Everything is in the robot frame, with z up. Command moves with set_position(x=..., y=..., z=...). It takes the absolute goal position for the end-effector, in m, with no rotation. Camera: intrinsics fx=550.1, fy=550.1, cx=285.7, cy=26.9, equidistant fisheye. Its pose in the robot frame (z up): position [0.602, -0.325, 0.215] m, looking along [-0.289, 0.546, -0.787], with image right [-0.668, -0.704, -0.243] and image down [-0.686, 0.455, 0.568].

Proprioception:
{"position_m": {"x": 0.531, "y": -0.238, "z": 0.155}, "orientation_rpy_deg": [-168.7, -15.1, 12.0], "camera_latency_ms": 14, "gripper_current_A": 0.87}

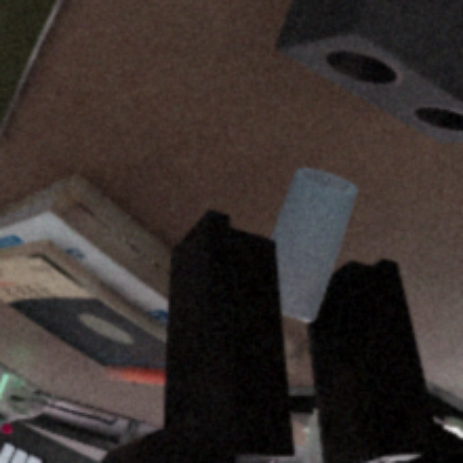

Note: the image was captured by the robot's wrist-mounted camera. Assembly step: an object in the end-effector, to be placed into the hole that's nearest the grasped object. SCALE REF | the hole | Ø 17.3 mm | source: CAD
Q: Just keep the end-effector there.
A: set_position(x=0.531, y=-0.238, z=0.155)
